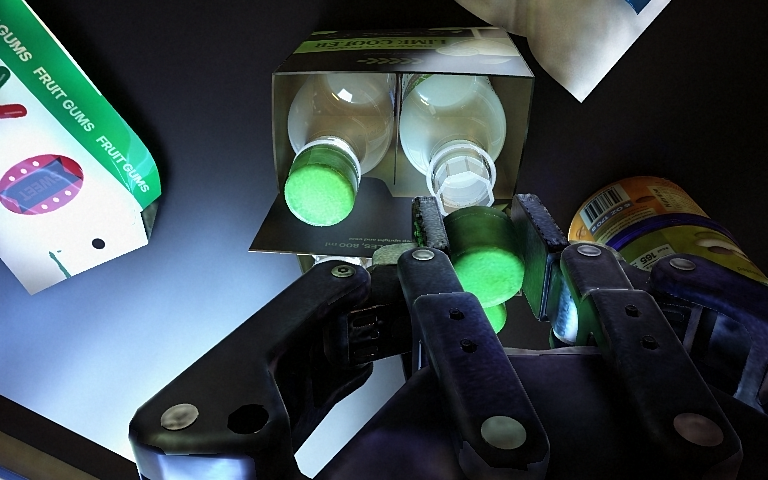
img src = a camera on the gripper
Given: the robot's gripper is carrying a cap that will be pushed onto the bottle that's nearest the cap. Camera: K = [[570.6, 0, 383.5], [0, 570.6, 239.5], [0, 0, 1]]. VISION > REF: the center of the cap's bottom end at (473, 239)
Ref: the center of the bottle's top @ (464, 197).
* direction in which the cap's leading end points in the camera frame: [-0.02, -0.64, 0.77]
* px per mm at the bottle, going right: 2.9
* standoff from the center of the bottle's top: 32.6 mm
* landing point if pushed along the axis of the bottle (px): (464, 192)
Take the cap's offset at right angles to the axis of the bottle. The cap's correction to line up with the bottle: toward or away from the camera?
Away
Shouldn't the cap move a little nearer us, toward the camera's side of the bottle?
No
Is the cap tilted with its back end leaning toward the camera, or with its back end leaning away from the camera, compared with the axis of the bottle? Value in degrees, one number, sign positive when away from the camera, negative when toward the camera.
10
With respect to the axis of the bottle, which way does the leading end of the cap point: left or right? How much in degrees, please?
1 deg left
